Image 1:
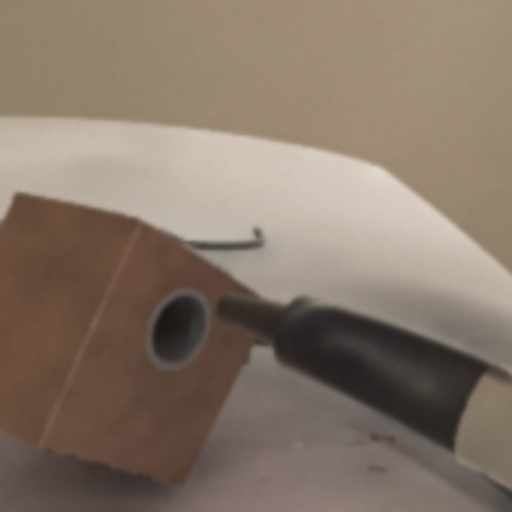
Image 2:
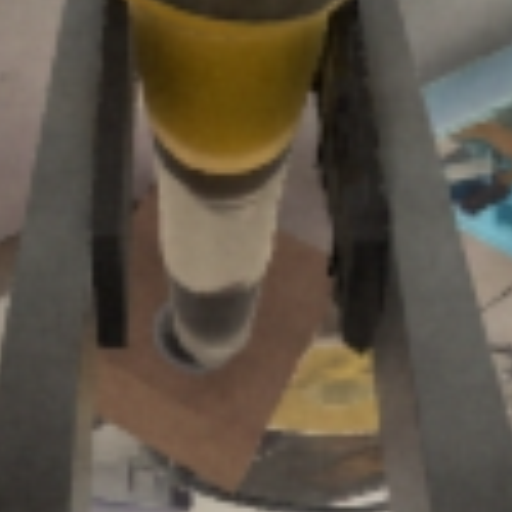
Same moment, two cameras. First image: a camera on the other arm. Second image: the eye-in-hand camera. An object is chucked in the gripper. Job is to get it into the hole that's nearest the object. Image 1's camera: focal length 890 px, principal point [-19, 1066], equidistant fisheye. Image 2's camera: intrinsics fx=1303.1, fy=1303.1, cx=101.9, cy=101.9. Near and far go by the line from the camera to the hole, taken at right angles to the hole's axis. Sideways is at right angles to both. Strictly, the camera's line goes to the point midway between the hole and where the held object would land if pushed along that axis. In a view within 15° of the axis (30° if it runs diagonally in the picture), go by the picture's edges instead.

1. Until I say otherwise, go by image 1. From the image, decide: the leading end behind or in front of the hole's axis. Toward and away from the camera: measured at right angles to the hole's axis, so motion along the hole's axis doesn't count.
In front
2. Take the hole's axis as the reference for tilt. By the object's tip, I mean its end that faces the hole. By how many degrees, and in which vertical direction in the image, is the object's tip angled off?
3° down
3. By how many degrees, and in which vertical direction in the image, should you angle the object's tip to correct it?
3° up
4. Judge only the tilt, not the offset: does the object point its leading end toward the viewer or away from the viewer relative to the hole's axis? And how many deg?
6 degrees toward
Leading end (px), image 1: [226, 307]
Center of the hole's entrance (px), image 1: [179, 329]
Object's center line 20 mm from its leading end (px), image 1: [334, 346]
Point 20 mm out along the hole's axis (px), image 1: [270, 367]
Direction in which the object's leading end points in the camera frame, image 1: [-0.71, -0.63, 0.31]
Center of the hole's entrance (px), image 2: [195, 332]
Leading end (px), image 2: [211, 352]
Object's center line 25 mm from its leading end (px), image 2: [213, 297]
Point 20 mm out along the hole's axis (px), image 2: [208, 289]
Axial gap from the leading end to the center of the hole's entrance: 11 mm
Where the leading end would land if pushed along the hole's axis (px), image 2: [203, 373]
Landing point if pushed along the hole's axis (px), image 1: [177, 289]
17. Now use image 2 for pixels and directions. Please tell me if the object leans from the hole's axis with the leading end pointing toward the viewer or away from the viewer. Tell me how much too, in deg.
2 degrees away
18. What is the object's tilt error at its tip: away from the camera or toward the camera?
The tip is off by 2° away from the camera.
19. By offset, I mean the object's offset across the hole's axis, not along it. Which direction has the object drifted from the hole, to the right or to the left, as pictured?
It has drifted to the right.
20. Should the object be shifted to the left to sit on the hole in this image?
Yes
